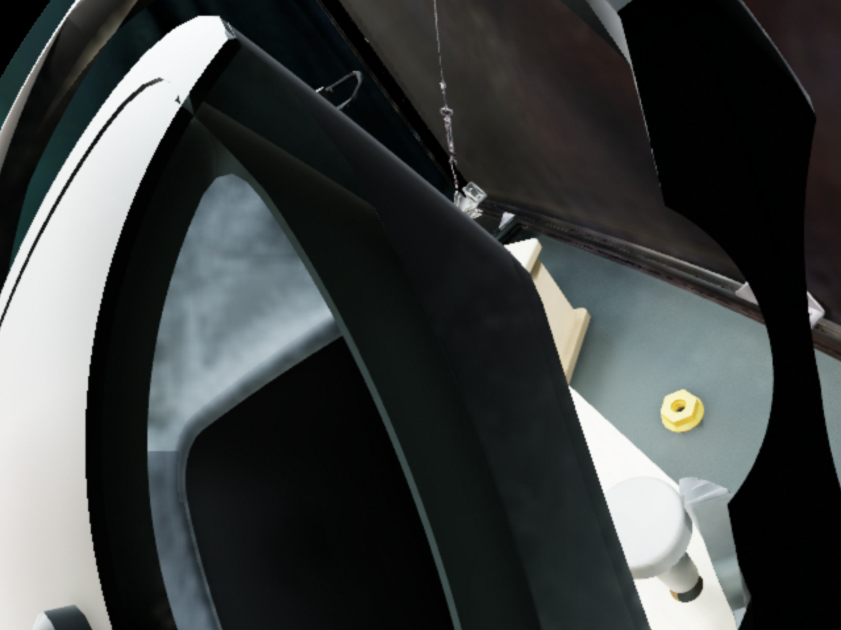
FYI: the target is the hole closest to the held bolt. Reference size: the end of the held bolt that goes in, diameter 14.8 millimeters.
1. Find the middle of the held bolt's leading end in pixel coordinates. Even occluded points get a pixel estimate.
(682, 576)
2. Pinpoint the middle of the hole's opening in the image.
(686, 585)
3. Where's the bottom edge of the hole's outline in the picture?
(686, 602)
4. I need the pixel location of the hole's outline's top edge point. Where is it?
(685, 568)
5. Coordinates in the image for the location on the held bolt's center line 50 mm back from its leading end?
(638, 526)
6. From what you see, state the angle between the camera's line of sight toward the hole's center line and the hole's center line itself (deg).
21°
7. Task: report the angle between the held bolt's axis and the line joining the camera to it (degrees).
26°
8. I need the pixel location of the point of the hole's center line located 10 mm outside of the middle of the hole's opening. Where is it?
(679, 579)
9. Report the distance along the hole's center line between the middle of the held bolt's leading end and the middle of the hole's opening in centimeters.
1.54 cm
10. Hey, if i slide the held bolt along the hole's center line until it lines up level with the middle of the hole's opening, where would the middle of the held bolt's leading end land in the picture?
(692, 585)
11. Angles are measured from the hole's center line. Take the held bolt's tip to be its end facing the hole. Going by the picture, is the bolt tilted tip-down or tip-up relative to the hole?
tip-down
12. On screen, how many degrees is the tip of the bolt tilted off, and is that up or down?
5°, down
